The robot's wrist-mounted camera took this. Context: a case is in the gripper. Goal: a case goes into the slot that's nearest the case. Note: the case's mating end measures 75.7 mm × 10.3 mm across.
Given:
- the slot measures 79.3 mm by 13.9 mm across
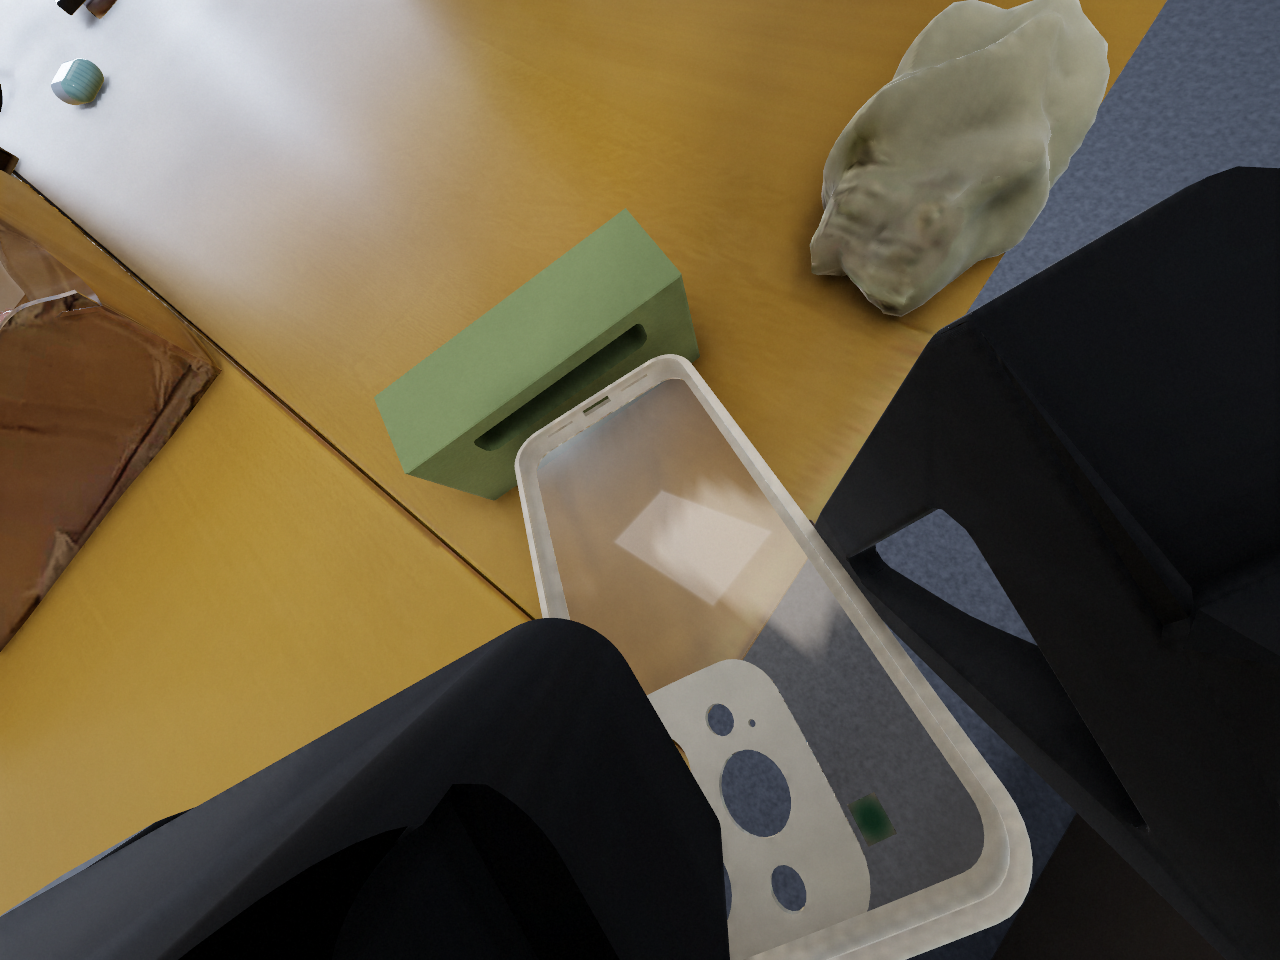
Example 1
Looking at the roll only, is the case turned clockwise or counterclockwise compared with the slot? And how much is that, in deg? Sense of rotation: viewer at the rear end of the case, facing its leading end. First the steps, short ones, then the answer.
Across its leading end, its midline runs from (530, 444) to (662, 360)
Matched to the slot, that would run from (529, 443) to (663, 360)
So it's rolled about 1° counterclockwise
So: counterclockwise, 1°
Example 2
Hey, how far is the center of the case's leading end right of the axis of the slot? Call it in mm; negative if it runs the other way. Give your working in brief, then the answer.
Leading end at (594, 403), slot at (561, 391)
Gap along the axis ≈ 11.9 mm
Pushed straight in, it lands at (580, 380)
Its miss has a component of 21.3 px right
Scale that way ≈ 2.55 px/mm
Offset = 21.3 / 2.55 = 8.4 mm
So: 8.4
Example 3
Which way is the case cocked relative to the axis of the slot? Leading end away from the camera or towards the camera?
away
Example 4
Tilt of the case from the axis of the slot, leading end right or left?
right
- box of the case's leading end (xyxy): [522, 351, 667, 450]
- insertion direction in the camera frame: [-0.51, -0.80, 0.33]
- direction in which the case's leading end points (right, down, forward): [-0.32, -0.71, 0.62]
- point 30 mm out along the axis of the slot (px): (598, 450)
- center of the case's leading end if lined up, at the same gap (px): (575, 413)
